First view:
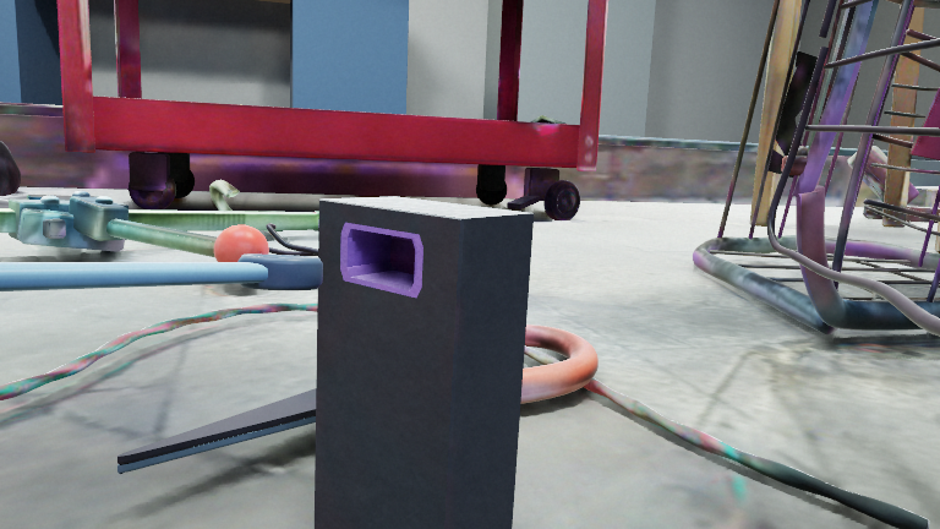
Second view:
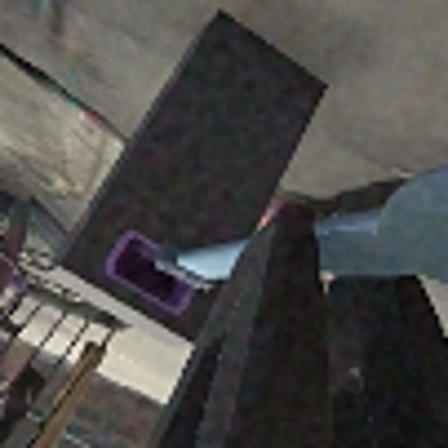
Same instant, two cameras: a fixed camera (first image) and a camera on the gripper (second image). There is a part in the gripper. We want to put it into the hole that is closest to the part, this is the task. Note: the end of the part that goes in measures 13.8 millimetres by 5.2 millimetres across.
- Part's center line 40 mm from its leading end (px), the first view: (73, 275)
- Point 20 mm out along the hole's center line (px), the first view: (293, 270)
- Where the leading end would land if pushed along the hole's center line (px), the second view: (161, 271)

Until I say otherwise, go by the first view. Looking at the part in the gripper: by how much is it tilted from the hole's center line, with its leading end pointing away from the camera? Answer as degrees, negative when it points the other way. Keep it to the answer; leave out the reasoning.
4

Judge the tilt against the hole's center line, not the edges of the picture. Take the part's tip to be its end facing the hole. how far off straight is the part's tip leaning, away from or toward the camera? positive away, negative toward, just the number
+4°
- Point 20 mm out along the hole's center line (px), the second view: (180, 264)
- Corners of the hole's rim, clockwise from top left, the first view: (347, 228), (415, 239), (413, 291), (346, 276)
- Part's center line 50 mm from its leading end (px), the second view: (250, 259)
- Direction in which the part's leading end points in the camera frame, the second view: [-0.34, 0.23, 0.91]
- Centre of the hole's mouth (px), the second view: (154, 272)
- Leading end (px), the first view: (312, 271)

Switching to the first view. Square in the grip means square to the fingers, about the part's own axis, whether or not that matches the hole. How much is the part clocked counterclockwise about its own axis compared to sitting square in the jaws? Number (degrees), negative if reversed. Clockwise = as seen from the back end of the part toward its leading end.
-6
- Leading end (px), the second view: (181, 266)

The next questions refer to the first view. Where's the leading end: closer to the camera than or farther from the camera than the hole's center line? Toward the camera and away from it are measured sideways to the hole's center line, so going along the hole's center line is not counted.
Farther

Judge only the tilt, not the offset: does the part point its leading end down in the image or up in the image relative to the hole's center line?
Down
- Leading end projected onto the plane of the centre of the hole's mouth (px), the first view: (373, 262)
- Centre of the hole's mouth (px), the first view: (379, 258)

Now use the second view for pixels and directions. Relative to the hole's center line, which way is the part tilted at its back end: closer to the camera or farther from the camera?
Closer
